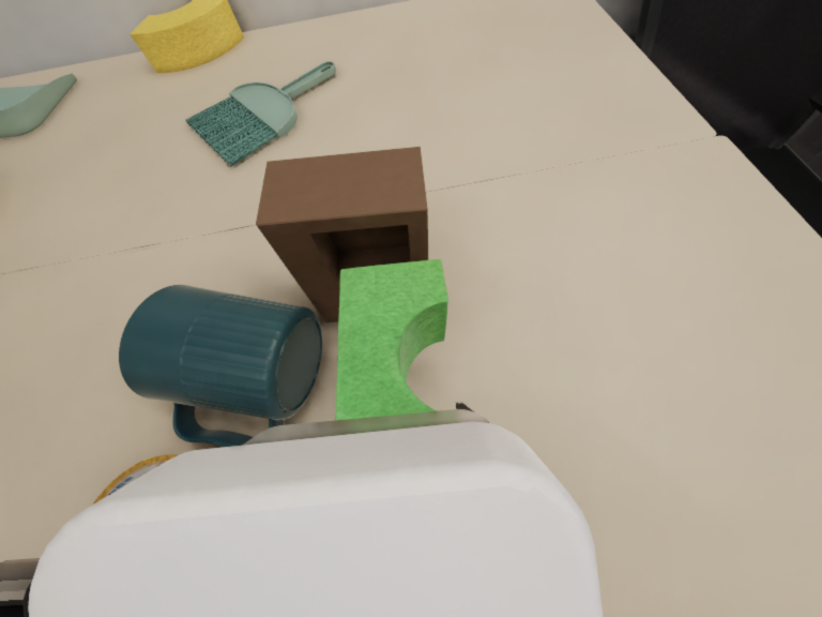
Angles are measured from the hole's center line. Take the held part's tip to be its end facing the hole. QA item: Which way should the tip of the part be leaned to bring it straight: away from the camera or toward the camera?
The tip should be leaned 2° toward the camera.

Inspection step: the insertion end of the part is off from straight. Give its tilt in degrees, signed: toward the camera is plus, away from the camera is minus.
-2°

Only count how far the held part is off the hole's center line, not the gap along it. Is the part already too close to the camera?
Yes

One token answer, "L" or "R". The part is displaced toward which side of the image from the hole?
R

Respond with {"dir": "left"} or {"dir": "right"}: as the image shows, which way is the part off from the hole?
{"dir": "right"}
